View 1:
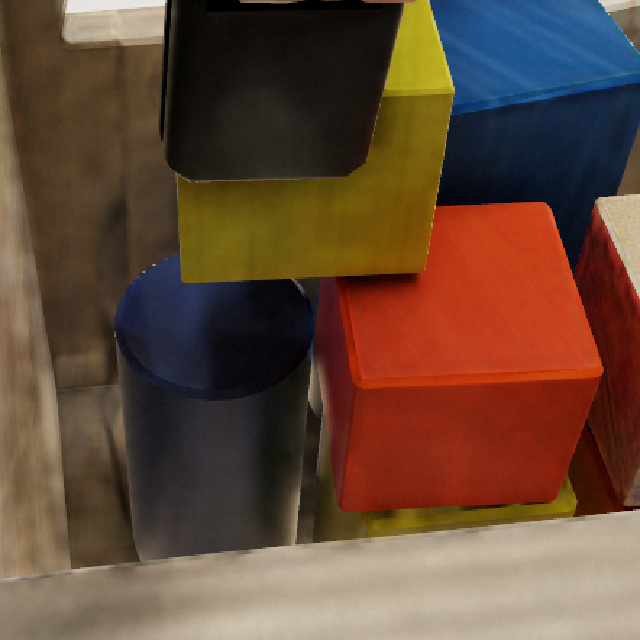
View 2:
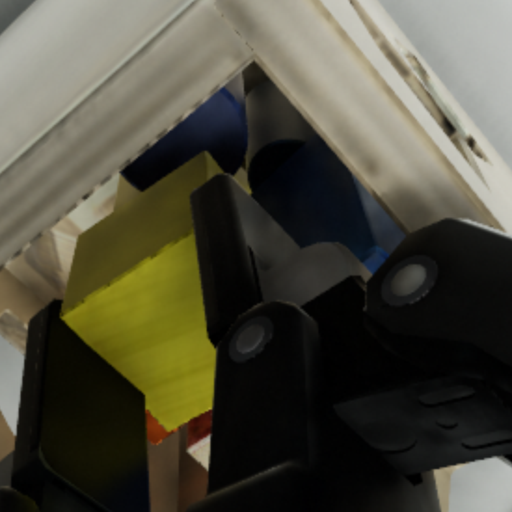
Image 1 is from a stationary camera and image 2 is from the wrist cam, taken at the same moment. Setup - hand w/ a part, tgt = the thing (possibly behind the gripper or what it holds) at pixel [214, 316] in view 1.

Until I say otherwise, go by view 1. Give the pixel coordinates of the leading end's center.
(292, 198)

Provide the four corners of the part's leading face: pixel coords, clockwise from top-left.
(174, 129), (390, 119), (426, 275), (181, 286)

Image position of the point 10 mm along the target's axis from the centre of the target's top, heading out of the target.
(214, 268)

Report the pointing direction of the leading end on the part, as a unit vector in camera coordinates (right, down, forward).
[0.03, 0.68, 0.74]

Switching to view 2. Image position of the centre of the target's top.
(177, 141)

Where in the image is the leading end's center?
(186, 250)

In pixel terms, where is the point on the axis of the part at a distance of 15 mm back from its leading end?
(186, 293)

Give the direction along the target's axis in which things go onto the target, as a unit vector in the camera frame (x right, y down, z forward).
[0.08, -0.52, 0.85]

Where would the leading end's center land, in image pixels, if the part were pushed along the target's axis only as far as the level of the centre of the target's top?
(189, 185)

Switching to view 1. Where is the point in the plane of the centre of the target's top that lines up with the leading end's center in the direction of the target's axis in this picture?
(284, 335)

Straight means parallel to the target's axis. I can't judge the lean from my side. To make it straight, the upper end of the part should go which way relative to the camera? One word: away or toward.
toward

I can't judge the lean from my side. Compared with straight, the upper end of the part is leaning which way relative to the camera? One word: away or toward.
away

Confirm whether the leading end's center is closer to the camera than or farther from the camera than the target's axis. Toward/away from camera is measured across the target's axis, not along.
closer

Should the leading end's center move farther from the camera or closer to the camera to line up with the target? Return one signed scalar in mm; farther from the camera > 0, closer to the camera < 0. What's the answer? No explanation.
3.2

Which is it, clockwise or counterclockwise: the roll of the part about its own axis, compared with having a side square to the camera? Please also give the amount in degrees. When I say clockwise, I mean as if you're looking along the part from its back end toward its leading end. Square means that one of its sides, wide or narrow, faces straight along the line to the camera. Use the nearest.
7° counterclockwise
